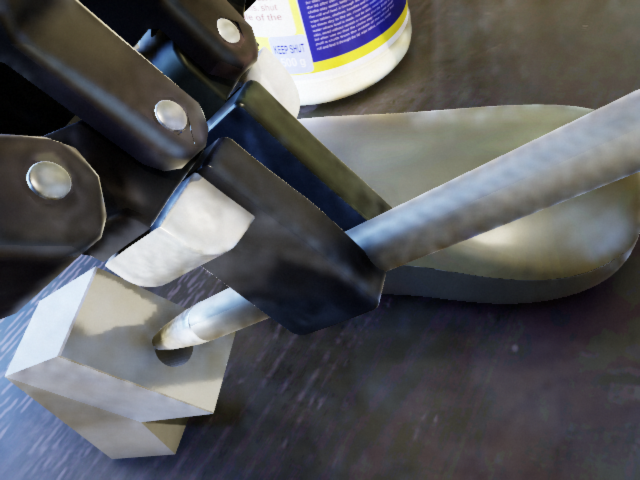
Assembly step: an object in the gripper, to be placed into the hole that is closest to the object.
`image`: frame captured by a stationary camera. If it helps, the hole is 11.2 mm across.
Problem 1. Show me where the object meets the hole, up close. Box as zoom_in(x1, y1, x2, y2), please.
zoom_in(110, 280, 250, 420)
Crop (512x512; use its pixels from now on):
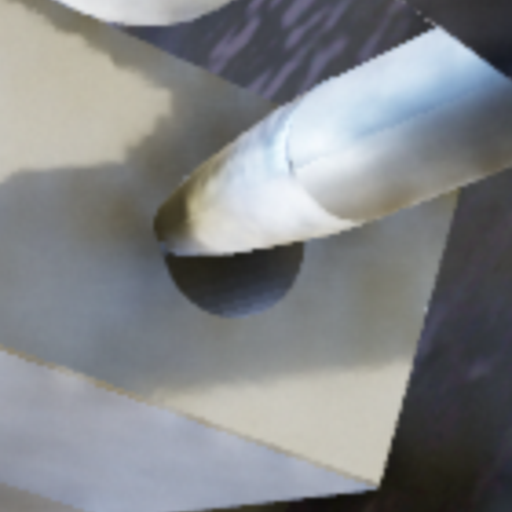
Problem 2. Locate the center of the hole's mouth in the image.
[234, 238]
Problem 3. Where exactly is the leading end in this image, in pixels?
[179, 226]
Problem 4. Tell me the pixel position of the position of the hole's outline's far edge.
[301, 217]
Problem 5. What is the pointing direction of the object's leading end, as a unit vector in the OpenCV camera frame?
[-0.68, 0.33, 0.66]
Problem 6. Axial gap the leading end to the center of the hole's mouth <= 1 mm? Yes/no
Yes
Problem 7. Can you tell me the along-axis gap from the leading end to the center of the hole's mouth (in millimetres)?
0.5 mm
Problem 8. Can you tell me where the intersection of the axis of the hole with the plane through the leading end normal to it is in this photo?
[238, 237]
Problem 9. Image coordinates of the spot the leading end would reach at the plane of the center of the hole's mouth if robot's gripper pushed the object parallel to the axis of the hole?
[176, 227]
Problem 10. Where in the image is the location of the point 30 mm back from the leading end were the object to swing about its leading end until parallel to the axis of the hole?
[412, 151]
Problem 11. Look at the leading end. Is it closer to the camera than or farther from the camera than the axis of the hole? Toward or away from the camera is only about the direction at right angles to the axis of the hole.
Closer
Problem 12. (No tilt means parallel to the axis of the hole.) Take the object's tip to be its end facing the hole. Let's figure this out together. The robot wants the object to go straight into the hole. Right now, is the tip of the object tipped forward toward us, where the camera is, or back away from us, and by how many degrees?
Forward toward us, 3 degrees.
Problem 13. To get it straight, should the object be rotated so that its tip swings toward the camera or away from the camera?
Away from the camera
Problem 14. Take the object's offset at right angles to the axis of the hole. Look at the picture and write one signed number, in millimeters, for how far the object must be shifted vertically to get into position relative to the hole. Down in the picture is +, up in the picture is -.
+2.0 mm
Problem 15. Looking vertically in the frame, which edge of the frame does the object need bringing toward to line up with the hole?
The bottom edge
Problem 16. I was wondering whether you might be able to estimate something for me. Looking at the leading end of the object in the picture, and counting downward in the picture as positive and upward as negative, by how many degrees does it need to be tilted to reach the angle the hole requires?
-3°
